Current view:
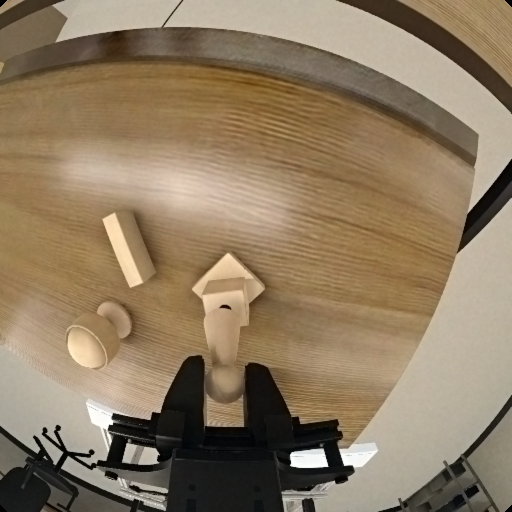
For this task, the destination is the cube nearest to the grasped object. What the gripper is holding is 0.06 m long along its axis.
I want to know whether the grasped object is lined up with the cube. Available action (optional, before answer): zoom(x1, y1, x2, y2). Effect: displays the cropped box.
zoom(150, 250, 350, 450)
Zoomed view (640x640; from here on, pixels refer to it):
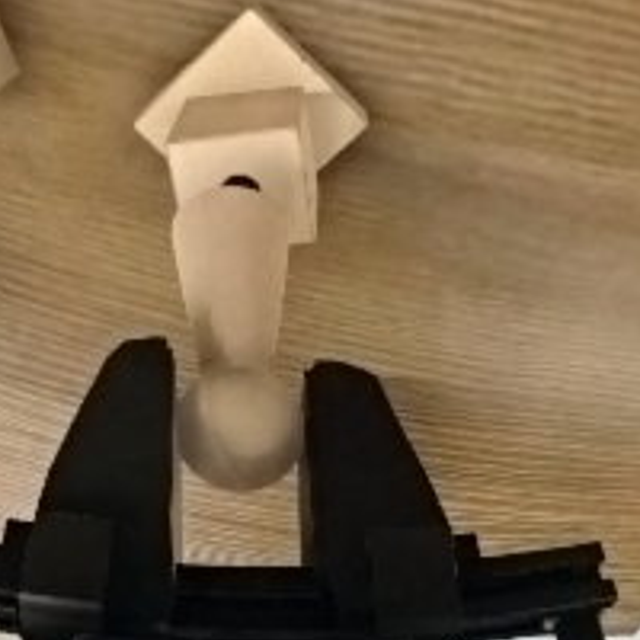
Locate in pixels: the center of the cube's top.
x=240, y=194
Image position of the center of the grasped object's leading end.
x=231, y=232
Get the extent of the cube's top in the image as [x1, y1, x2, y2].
[161, 127, 317, 254]
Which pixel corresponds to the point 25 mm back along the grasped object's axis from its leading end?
x=234, y=318
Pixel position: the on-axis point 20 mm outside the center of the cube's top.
x=230, y=237
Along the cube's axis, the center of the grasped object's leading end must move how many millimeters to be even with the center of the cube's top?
18.5 mm
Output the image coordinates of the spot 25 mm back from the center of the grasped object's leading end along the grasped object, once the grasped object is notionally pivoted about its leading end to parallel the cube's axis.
x=215, y=300
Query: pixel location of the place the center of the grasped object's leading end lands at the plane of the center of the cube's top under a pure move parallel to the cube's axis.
x=240, y=192
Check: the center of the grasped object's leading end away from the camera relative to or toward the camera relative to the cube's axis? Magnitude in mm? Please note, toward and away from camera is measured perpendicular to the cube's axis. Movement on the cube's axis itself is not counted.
0.3 mm toward
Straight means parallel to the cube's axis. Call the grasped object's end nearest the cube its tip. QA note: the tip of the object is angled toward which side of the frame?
Left
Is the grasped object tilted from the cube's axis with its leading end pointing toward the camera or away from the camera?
toward
